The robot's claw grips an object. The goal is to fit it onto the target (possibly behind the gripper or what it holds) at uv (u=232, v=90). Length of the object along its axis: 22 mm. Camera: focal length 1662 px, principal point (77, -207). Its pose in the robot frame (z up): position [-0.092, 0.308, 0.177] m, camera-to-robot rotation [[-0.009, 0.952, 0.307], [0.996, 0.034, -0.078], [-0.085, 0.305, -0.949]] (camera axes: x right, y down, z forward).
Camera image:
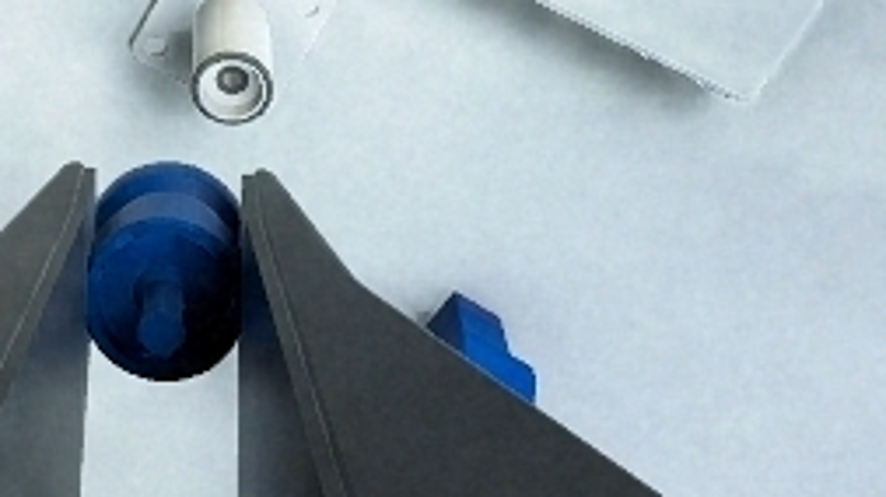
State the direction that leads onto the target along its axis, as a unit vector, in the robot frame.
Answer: [0.00, 0.00, -1.00]

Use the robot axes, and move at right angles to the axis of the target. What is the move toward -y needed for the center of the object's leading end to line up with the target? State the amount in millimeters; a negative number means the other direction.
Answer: -6

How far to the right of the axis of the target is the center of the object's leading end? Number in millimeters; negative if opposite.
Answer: -6

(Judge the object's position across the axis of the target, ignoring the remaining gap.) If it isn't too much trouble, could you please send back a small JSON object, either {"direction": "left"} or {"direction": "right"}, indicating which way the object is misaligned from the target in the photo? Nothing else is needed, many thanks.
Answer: {"direction": "left"}

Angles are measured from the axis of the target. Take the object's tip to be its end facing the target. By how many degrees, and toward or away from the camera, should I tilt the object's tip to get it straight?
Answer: 14 degrees, toward the camera.

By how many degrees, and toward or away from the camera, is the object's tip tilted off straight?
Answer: 14 degrees, away from the camera.

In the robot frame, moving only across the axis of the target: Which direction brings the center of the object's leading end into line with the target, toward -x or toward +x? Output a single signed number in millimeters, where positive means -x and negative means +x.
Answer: +3

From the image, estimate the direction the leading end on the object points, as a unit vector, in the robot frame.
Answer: [0.25, 0.00, -0.97]

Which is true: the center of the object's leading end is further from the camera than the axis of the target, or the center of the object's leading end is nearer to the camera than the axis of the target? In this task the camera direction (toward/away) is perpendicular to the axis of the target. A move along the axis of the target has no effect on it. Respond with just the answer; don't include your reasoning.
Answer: Further

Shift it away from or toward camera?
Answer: Toward

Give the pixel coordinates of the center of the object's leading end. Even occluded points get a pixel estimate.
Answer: (168, 240)

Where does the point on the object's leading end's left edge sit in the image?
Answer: (86, 237)

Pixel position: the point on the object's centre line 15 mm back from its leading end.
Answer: (163, 301)

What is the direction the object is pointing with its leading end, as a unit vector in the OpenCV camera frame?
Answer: [0.08, -0.06, 0.99]

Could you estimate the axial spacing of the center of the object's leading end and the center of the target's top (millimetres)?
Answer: 24

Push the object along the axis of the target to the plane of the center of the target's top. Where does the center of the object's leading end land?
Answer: (176, 111)

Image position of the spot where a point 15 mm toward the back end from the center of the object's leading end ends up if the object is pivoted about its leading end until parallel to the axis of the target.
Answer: (162, 345)
